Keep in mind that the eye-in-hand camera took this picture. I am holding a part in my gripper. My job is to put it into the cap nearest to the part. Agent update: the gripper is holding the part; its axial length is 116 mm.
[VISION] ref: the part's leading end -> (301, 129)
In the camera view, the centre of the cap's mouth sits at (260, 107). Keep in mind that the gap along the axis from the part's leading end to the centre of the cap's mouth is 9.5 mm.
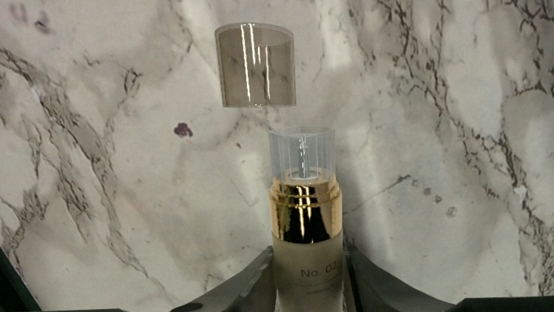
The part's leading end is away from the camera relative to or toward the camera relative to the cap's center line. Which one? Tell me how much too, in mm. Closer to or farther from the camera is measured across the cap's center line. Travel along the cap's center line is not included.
Hard to tell from this view: somewhere between 27.0 mm toward and 0.0 mm. I'd look again from closer, or from another side.
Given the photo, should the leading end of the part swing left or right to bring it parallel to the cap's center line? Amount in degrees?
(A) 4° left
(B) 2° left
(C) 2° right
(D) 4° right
C
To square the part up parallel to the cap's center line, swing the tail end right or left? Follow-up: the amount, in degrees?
Left, 2°
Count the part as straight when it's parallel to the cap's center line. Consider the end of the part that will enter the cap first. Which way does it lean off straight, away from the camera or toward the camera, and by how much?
Toward the camera, 5°
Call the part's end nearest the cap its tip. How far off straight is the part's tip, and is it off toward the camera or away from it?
5°, toward the camera
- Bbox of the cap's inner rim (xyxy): [225, 106, 294, 108]
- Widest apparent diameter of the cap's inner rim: 69 px
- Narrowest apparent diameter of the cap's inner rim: 2 px
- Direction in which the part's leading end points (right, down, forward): [-0.03, -0.92, -0.38]
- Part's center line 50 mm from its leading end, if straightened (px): (305, 238)
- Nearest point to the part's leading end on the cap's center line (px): (262, 128)
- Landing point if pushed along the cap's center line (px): (301, 105)
